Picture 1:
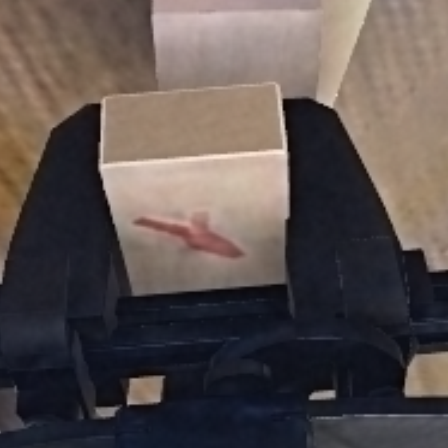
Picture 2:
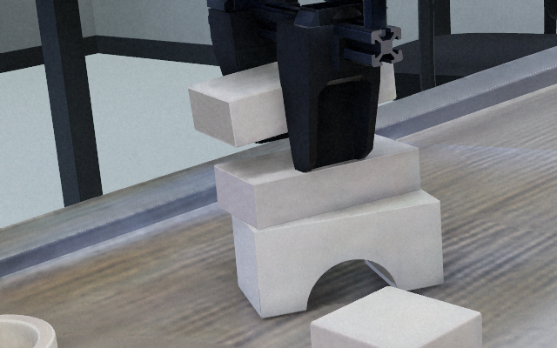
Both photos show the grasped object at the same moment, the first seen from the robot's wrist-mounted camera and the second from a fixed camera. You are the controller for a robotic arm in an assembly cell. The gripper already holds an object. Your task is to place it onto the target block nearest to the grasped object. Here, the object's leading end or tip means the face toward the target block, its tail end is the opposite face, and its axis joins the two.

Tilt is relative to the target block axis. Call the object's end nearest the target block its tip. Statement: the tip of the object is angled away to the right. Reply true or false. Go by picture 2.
true
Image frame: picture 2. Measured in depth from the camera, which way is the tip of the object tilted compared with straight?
Away from the camera
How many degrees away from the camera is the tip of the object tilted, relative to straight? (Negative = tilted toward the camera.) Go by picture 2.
4°
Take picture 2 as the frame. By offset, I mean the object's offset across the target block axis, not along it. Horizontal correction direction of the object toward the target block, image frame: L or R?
R
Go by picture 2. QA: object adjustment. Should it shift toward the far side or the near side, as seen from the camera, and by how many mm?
Near side, 4.4 mm
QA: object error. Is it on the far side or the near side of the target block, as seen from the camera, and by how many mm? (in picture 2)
Far side, 4.4 mm
